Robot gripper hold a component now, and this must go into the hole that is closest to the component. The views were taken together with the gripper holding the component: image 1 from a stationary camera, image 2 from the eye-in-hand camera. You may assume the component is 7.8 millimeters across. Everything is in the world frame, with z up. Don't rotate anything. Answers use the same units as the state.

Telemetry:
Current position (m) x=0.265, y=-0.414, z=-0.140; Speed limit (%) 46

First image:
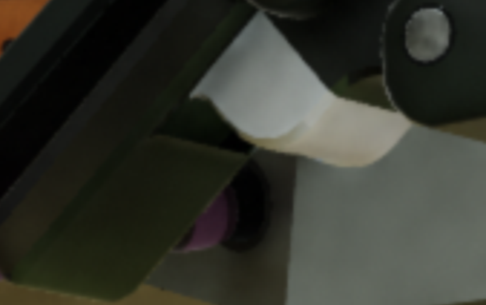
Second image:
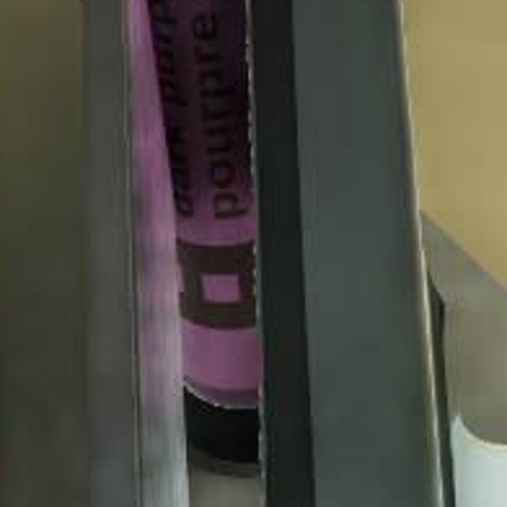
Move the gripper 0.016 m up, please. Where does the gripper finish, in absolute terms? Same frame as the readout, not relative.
x=0.265, y=-0.414, z=-0.124

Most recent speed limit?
46%
